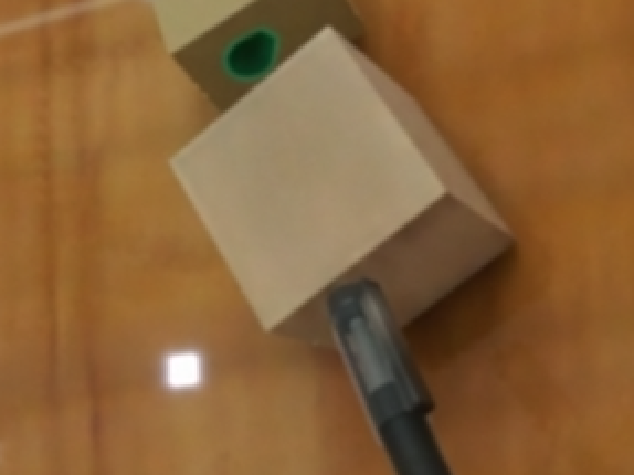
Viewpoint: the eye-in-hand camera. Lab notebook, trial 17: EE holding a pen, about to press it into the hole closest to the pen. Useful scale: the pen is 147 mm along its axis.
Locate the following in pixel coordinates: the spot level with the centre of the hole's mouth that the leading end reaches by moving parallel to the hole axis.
[253, 55]
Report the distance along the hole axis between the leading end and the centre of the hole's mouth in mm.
101.6 mm
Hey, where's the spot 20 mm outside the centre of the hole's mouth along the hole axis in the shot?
[268, 92]
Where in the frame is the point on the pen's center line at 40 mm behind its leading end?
[407, 424]
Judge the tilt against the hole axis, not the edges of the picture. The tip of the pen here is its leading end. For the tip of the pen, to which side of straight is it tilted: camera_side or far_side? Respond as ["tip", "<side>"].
["tip", "far_side"]
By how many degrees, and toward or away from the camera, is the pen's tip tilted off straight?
2.4 degrees, away from the camera.
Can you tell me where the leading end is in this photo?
[350, 294]
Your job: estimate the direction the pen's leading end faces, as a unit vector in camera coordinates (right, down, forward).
[-0.30, -0.63, 0.72]
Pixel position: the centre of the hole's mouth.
[252, 54]
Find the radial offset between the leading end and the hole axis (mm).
0.4 mm
